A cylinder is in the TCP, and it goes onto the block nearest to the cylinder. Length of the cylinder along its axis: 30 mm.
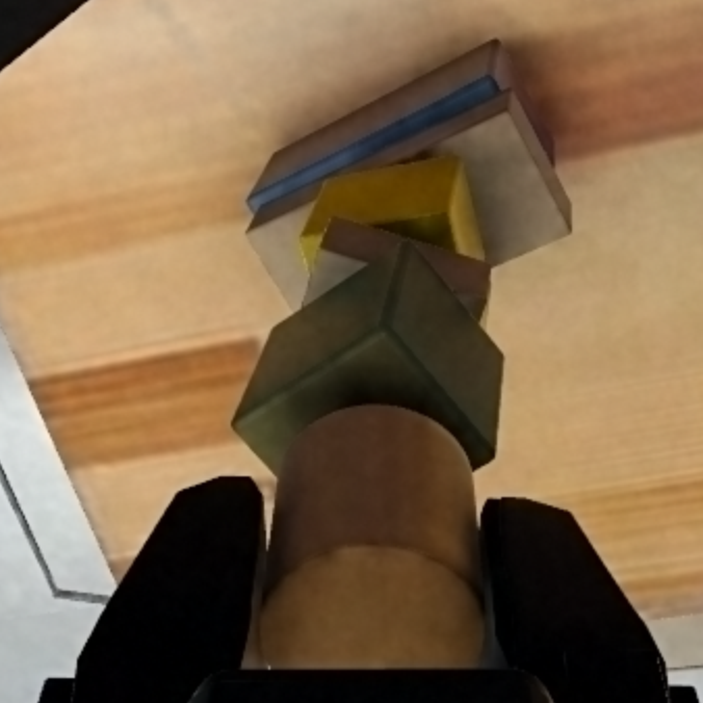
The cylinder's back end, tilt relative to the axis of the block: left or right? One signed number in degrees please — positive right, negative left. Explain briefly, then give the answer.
Leading end at [375, 485]
30 mm back along its center line: [372, 632]
If it were straight, that would be at [342, 629]
The difference has a component of 29.9 px right
At about 8.22 px/mm, that's 29.9 / 8.22 = 3.6 mm
Its back end leans asin(3.6 / 30) = 7° that way, so its leading end points left
So: +7
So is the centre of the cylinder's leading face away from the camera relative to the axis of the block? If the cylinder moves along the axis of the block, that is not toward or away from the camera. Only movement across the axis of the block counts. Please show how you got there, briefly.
Leading end at [375, 485], block at [361, 443]
Gap along the axis ≈ 7.0 mm
Pushed straight on, it lands at [381, 457]
Its miss has a component of 8.9 px away from the camera
Scale that way ≈ 5.65 px/mm
Offset = 8.9 / 5.65 = 1.6 mm
So: Yes
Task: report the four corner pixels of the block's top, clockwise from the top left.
[224, 426], [384, 324], [499, 460], [339, 551]
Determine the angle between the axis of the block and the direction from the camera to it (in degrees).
35°
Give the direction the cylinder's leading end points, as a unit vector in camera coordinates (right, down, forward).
[-0.01, -0.45, 0.89]
